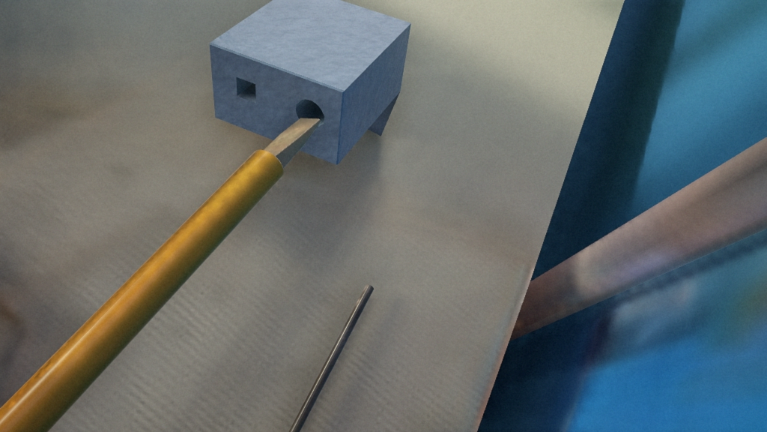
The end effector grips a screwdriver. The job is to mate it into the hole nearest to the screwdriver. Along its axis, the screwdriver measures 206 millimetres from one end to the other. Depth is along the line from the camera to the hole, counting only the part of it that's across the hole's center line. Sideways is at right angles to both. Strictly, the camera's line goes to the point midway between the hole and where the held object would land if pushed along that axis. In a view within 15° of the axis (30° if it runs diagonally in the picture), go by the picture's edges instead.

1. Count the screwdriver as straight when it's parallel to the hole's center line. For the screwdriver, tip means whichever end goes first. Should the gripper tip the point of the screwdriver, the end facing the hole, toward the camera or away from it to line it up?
Away from it
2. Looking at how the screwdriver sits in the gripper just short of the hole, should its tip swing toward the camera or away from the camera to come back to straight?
Its tip should swing 8.9° away from the camera.
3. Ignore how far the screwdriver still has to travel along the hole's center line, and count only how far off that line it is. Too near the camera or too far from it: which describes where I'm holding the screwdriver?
Too near the camera.
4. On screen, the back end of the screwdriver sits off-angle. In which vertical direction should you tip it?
Up
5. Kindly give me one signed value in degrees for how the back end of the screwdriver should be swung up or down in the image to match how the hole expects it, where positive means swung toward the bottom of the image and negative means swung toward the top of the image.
-2.8°
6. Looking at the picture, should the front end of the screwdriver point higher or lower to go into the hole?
lower
